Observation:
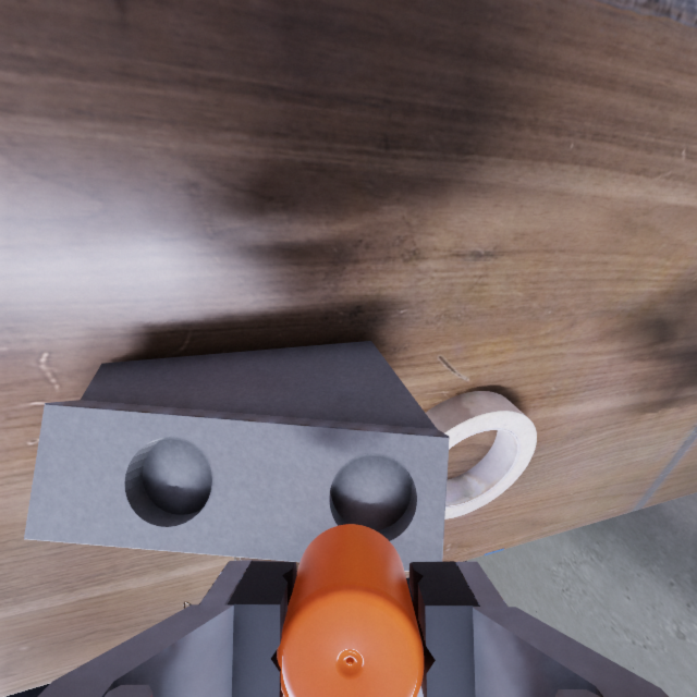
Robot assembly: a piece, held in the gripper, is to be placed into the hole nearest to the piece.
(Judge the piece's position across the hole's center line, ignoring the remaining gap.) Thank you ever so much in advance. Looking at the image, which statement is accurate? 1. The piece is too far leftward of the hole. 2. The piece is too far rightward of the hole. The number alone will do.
1
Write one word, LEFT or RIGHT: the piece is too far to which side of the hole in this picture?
LEFT
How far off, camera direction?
6.3 mm too far from the camera.
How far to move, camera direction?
6.3 mm toward the camera.
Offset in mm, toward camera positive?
-6.3 mm
